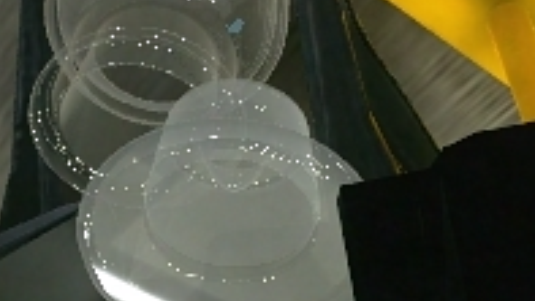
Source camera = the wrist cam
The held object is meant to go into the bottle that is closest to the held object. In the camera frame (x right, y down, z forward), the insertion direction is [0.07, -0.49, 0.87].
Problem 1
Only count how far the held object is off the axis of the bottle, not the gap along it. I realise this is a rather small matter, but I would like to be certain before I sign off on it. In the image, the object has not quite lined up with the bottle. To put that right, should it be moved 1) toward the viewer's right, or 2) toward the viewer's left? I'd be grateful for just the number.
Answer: 2
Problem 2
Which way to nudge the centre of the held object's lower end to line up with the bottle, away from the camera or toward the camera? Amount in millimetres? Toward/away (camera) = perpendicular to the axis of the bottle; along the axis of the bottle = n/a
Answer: away, 4 mm
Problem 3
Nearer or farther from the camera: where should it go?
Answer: farther
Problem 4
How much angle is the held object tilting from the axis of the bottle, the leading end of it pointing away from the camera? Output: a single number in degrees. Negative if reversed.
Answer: -1
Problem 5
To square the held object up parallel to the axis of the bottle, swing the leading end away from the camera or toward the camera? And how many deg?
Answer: away, 1 deg
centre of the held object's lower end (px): [236, 136]
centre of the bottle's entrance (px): [135, 131]
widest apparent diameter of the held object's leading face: 146 px
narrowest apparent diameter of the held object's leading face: 112 px
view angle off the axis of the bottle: 40 deg
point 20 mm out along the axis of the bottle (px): [110, 229]
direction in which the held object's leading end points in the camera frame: [0.05, -0.50, 0.86]
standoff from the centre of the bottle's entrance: 2 mm
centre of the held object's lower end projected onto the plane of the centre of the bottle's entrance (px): [237, 129]
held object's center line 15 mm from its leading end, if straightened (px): [229, 209]
